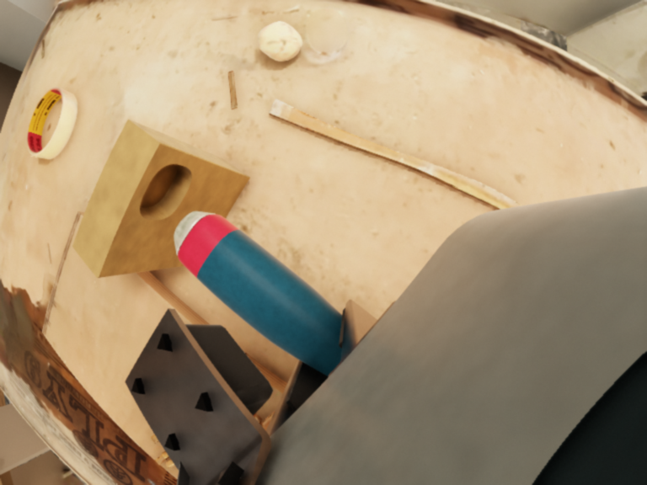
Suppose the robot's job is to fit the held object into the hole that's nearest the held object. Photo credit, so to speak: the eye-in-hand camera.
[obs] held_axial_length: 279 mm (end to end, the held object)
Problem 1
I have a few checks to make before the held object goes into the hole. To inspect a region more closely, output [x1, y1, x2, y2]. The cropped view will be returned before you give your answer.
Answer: [40, 100, 350, 410]
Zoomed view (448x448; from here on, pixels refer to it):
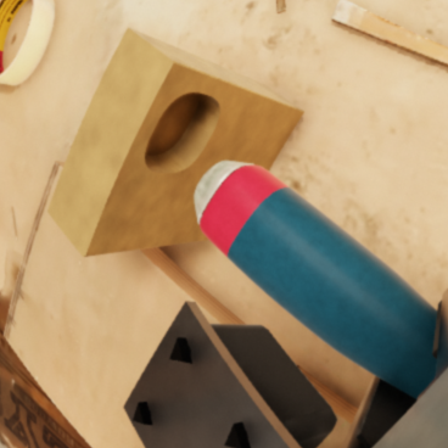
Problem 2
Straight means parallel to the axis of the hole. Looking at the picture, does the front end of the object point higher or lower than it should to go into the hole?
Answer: higher
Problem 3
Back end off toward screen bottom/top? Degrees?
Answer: Toward screen bottom, 2°
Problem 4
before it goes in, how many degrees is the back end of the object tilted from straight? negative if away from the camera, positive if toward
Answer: -9°
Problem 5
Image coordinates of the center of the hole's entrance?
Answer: [183, 134]
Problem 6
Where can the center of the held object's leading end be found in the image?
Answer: [210, 178]
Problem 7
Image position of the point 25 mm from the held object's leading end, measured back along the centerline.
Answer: [260, 223]
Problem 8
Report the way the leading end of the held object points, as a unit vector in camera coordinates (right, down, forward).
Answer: [-0.78, -0.62, 0.02]
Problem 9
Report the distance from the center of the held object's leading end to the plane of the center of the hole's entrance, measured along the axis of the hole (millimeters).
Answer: 20.6
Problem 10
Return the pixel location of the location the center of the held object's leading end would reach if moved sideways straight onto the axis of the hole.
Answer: [219, 163]
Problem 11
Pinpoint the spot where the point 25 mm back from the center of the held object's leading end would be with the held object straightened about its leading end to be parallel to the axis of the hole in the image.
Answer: [258, 219]
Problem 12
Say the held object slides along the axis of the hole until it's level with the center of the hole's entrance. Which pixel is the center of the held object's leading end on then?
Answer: [175, 149]
